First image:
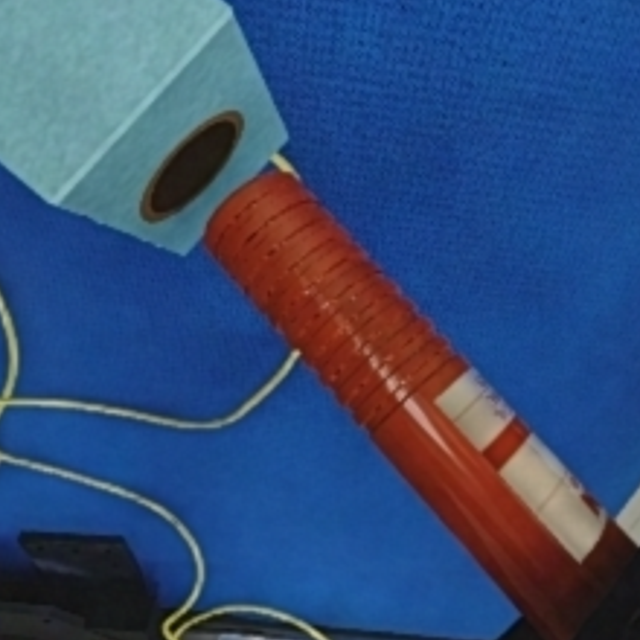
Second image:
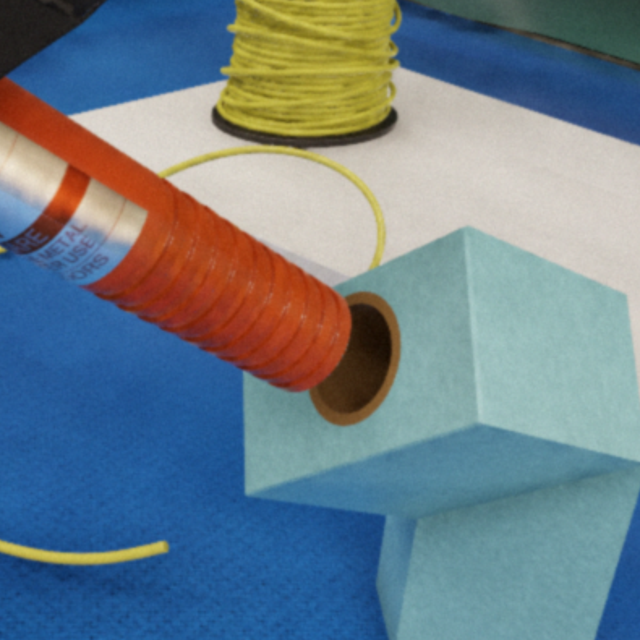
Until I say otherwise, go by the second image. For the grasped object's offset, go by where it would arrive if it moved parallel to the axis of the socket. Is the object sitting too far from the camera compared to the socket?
No
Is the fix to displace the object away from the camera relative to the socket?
Yes
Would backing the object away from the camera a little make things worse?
No
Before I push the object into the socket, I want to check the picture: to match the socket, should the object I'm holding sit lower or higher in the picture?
lower
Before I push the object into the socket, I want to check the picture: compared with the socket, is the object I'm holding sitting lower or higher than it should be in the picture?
higher
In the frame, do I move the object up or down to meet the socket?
down
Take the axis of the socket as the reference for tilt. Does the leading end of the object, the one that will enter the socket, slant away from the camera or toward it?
away
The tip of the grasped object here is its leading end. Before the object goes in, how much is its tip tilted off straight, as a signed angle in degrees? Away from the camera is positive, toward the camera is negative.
+3.8°
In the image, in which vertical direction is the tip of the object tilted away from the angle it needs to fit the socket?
Down
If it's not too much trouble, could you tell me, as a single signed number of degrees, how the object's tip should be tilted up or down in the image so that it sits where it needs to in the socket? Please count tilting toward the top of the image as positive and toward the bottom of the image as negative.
+10.9°
